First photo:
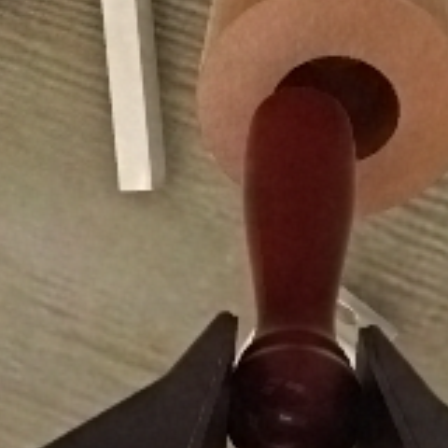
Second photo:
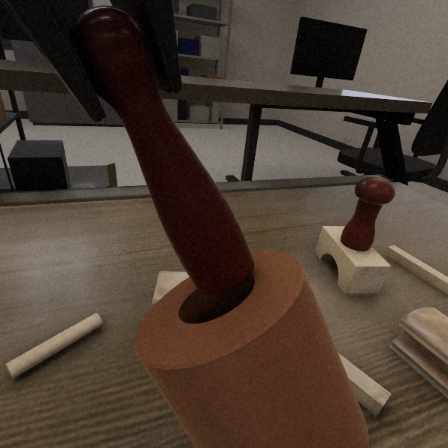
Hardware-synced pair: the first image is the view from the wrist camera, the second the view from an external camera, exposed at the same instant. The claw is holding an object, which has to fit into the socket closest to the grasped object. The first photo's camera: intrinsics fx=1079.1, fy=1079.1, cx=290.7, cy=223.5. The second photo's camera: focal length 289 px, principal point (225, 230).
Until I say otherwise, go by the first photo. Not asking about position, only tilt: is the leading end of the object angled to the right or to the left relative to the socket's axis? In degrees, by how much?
0°

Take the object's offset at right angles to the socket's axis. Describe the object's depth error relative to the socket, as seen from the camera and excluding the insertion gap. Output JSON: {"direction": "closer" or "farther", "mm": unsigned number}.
{"direction": "farther", "mm": 2.4}

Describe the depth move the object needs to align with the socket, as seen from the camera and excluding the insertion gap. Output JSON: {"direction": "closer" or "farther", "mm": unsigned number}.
{"direction": "closer", "mm": 2.4}

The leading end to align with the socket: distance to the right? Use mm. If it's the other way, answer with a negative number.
5.9

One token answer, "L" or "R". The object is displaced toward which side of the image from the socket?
L
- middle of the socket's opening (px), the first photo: (334, 112)
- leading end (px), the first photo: (300, 127)
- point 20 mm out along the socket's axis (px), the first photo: (334, 181)
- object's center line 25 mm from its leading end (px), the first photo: (297, 218)
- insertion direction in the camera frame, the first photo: [0.03, -0.64, 0.77]
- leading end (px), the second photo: (227, 277)
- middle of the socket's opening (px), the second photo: (216, 295)
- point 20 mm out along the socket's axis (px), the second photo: (183, 231)
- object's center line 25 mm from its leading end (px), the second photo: (188, 199)
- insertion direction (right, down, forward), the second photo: [0.41, 0.88, 0.25]
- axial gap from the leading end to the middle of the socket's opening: 1.4 mm
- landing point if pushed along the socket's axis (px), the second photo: (229, 281)
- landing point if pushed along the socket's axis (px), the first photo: (300, 123)

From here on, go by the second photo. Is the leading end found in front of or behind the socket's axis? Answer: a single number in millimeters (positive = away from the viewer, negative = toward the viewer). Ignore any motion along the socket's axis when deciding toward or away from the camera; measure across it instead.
3.9

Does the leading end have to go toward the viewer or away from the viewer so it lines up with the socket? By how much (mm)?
3.9 mm toward
